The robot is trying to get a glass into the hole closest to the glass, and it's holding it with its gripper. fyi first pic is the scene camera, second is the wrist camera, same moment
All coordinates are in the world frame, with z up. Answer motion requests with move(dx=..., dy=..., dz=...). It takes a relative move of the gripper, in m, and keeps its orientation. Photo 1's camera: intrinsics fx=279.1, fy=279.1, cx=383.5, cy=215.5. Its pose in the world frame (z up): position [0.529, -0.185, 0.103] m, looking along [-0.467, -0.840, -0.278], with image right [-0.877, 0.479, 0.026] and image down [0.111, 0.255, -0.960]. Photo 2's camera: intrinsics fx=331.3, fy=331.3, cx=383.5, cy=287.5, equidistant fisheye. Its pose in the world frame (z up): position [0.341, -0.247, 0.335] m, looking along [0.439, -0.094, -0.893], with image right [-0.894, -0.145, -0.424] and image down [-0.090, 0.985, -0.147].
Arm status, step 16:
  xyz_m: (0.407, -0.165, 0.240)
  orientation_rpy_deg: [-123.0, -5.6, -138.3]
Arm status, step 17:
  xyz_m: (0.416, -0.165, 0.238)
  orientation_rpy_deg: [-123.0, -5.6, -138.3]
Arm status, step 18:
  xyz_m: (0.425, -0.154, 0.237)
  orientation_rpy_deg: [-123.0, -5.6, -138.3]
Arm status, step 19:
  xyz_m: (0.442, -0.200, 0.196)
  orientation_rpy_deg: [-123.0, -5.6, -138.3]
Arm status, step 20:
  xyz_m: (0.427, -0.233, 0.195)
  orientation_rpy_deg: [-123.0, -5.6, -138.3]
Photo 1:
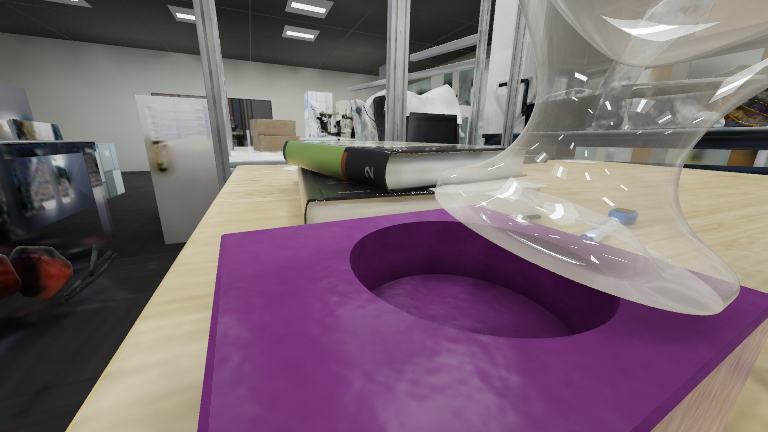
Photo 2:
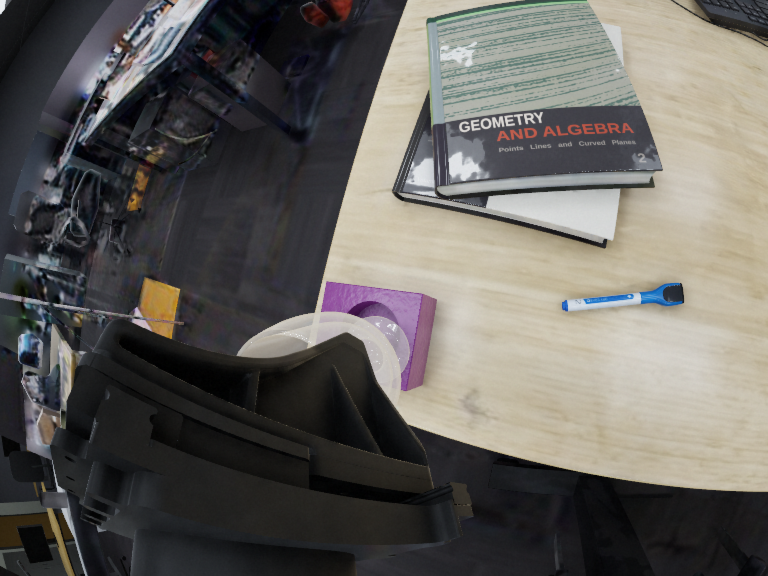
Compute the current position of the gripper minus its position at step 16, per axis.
(0.020, -0.068, -0.045)

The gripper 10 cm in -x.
move(dx=-0.100, dy=0.000, dz=0.000)
